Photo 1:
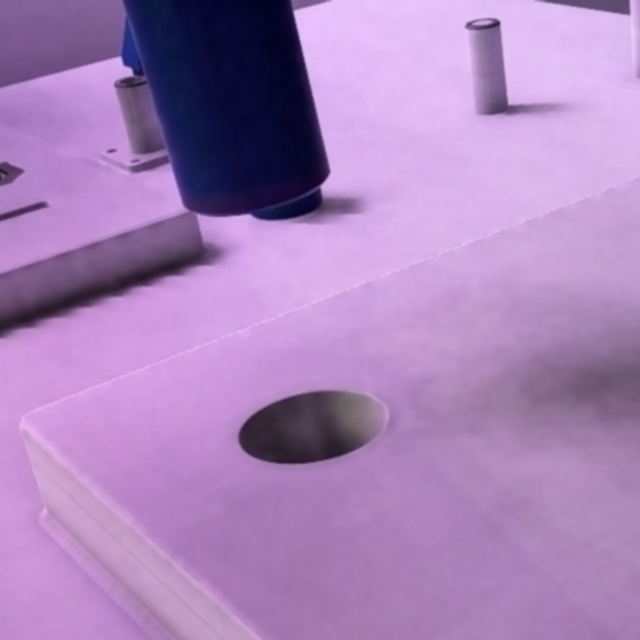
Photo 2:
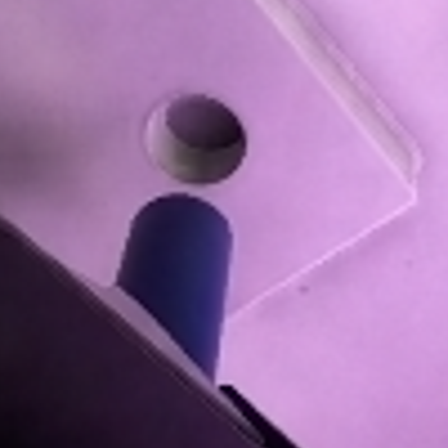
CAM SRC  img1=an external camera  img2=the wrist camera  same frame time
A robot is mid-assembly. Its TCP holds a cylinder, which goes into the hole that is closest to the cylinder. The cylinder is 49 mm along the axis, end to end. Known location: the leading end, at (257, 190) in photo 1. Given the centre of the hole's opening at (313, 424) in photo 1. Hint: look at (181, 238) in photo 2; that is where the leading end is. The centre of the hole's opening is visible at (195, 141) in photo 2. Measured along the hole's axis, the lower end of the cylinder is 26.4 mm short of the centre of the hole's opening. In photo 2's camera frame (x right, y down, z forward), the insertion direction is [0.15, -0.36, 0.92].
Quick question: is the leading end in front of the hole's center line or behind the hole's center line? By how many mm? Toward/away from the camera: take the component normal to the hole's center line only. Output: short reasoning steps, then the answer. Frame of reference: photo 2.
Photo 2: leading end at (181, 238), hole at (195, 141)
Photo 1: leading end at (257, 190), hole at (313, 424)
Let g be the gap along the axis, d the offset away from photo 2's camera, and s the offset to the right in photo 2
s ≈ 2.7 mm
In photo 2 it looks 14.5 mm out along the axis: 0.46 g + 0.89 d - 0.01 s = 14.5
In photo 1 it looks 25.1 mm out along the axis: 0.89 g + 0.4 d + 0.23 s = 25.1
Solving: g = 26.3 mm, d = 2.7 mm
Answer: behind, 2.7 mm
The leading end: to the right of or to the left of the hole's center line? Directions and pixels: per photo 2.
right
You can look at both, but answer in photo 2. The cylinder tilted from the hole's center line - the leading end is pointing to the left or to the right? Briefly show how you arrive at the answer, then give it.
Leading end at (181, 238)
20 mm back along its center line: (166, 313)
If it were straight, that would be at (157, 312)
The difference has a component of 8.0 px to the right
At about 7.35 px/mm, that's 8.0 / 7.35 = 1.1 mm
Its tail end leans asin(1.1 / 20) = 3° that way, so its leading end points to the left
Answer: left
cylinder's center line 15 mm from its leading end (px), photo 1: (219, 44)
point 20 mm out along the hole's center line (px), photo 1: (280, 258)
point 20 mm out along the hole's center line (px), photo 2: (176, 197)
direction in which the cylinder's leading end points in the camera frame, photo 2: [0.09, -0.37, 0.92]
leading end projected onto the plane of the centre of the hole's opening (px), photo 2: (206, 160)
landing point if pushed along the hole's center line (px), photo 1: (302, 411)
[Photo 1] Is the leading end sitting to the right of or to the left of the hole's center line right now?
left
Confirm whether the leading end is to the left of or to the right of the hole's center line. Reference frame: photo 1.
left
